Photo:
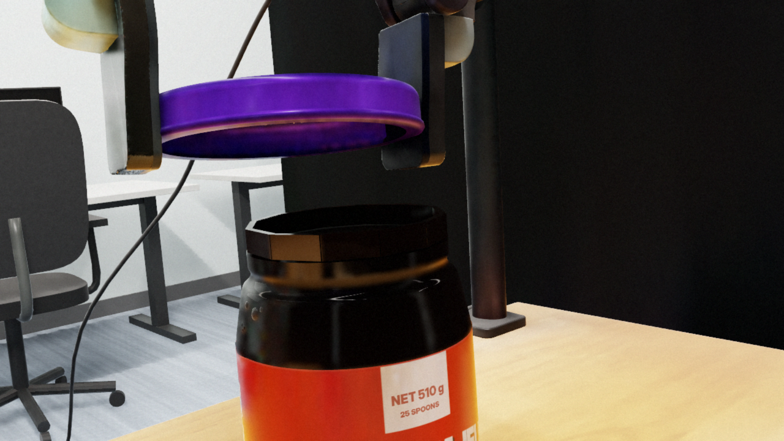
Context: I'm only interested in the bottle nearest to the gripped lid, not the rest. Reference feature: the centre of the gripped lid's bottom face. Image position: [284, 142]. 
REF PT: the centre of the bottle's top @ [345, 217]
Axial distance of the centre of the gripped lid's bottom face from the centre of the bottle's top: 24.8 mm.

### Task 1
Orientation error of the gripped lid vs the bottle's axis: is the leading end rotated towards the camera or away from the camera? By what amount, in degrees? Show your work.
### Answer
If it were straight, the gripped lid would be seen about 88° from end-on
It's seen about 97° from end-on
Its top leans 97 - 88 = 9° away from the camera, so its leading end points towards the camera
So: Towards, 9 degrees
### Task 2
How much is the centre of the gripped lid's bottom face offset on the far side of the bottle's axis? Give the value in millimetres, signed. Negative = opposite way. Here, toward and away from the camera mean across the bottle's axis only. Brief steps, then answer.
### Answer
Leading end at [284, 142], bottle at [345, 217]
Gap along the axis ≈ 24.8 mm
Pushed straight on, it lands at [292, 245]
Its miss has a component of 24.1 px towards the camera
Scale that way ≈ 0.56 px/mm
Offset = 24.1 / 0.56 = 43.0 mm
So: -43.0
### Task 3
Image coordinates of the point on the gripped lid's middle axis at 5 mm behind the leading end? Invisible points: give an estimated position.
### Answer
[282, 121]
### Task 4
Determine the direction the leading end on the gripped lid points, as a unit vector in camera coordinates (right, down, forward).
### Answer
[0.09, 1.00, -0.02]
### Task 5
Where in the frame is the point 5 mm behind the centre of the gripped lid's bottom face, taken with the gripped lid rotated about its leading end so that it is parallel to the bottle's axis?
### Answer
[282, 121]
